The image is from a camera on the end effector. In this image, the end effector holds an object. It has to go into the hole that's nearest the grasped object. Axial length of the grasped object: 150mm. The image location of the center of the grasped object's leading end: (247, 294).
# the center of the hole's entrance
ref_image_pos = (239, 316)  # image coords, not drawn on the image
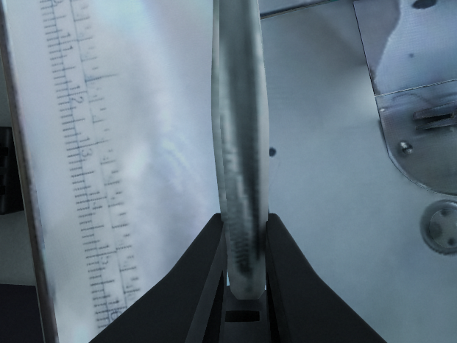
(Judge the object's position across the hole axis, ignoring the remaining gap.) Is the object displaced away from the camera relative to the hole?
Yes

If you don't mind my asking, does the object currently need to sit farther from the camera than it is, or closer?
closer

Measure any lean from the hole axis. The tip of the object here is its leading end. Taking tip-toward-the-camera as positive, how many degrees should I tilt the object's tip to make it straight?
20 degrees

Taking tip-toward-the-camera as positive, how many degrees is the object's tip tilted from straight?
-20 degrees

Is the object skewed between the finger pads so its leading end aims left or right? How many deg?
0°

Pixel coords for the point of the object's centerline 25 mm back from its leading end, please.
(246, 254)

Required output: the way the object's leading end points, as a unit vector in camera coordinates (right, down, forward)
[0.03, 0.74, 0.67]

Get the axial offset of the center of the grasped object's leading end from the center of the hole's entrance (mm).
4 mm

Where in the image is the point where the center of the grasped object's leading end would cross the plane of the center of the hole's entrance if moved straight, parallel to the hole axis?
(248, 303)

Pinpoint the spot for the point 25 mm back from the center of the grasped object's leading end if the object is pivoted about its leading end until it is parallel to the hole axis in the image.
(244, 231)
